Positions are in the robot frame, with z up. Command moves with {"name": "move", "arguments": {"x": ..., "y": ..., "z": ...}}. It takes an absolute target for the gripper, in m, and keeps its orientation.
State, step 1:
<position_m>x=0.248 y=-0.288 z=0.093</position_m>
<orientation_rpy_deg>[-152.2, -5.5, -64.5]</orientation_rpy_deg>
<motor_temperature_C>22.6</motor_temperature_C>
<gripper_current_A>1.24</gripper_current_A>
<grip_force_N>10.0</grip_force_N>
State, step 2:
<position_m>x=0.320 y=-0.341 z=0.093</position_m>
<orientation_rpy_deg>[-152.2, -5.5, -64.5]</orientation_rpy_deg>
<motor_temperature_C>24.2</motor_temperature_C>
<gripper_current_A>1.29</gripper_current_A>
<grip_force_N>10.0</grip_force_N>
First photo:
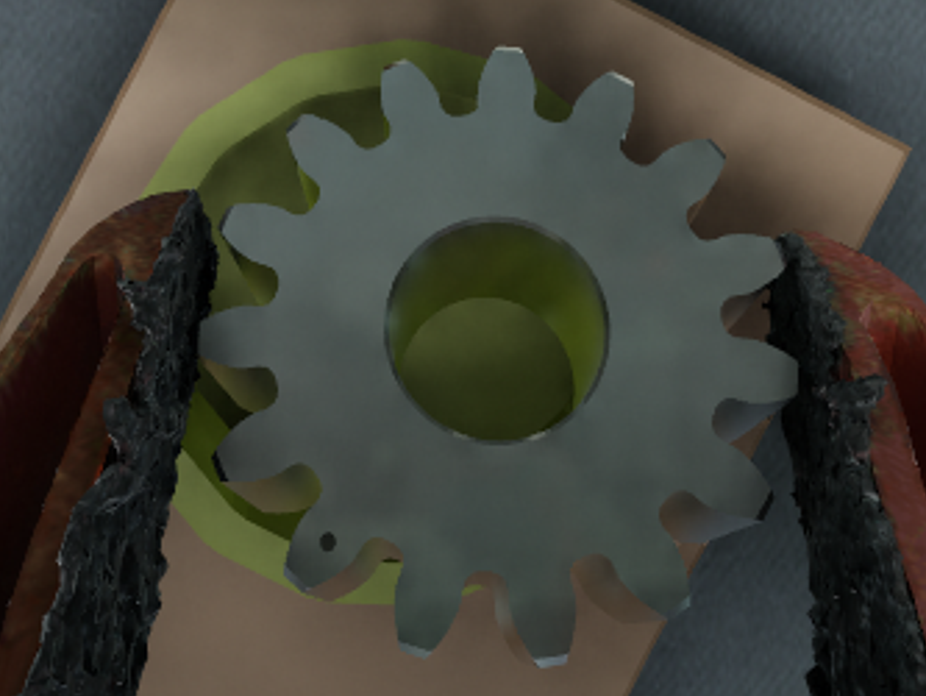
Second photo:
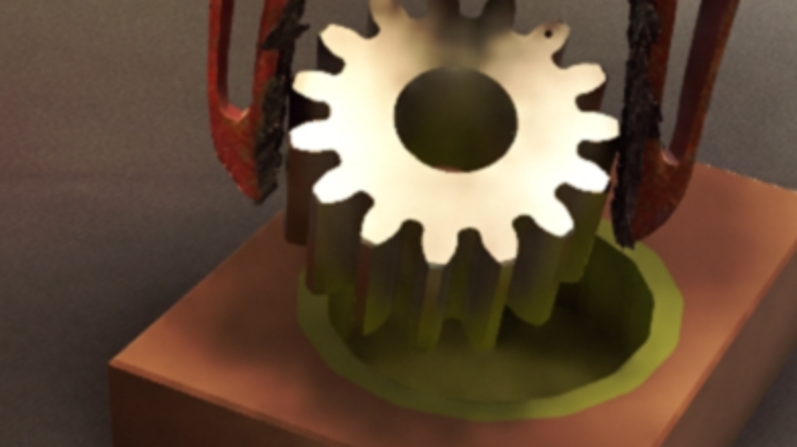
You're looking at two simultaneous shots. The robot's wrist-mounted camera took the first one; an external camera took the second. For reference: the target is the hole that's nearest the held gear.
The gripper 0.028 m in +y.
{"name": "move", "arguments": {"x": 0.320, "y": -0.313, "z": 0.093}}

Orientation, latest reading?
[-152.2, -5.5, -64.5]
